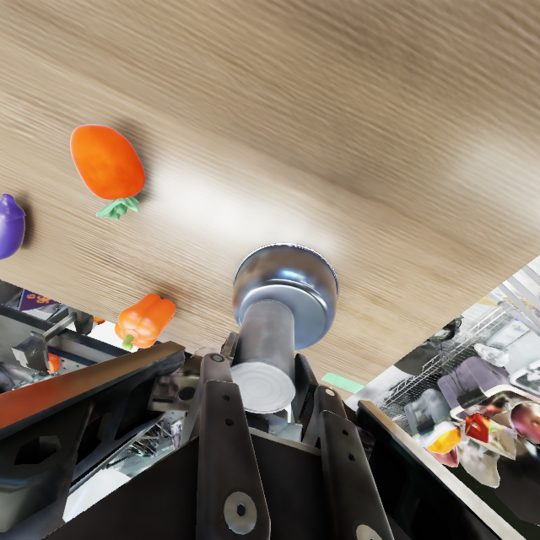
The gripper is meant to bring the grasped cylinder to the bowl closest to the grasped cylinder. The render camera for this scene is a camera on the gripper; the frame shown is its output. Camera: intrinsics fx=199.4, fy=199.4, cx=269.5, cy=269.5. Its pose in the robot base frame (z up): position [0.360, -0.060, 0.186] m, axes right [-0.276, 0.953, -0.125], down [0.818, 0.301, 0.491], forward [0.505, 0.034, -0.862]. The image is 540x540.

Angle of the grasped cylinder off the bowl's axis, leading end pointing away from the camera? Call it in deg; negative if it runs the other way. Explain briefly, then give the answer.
Leading end at [269, 320]
50 mm back along its center line: [261, 369]
If it were straight, that would be at [259, 375]
The difference has a component of 5.2 px towards the camera
At about 0.95 px/mm, that's 5.2 / 0.95 = 5.5 mm
Its tail end leans asin(5.5 / 50) = 6° that way, so its leading end points away from the camera
Final answer: 6

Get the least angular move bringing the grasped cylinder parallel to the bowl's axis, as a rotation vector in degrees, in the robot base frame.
[0, 6, 0]

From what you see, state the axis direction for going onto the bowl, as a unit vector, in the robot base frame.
[0.00, 0.00, -1.00]

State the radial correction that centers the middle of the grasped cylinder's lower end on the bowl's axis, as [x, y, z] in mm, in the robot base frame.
[7.6, 12.6, 0.0]

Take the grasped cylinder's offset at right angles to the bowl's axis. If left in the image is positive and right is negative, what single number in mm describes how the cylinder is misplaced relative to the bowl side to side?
+10.9 mm

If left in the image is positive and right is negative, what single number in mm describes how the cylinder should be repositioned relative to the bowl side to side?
-10.9 mm

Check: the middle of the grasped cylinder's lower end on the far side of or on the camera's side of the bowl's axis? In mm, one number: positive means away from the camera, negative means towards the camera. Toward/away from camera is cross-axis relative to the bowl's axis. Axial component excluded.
-9.9

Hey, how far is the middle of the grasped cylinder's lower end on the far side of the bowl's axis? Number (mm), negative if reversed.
-9.9

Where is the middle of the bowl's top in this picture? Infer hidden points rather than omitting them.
[281, 321]

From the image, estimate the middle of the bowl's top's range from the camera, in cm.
19.1 cm

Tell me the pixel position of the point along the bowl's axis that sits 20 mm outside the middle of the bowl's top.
[279, 338]

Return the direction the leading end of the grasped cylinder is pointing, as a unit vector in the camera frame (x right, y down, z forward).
[0.10, -0.40, 0.91]

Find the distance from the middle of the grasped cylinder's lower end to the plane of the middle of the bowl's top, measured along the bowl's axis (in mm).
11.0 mm

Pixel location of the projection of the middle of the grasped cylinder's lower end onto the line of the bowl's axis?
[280, 330]

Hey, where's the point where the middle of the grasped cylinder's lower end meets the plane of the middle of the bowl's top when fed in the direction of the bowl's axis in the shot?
[270, 311]
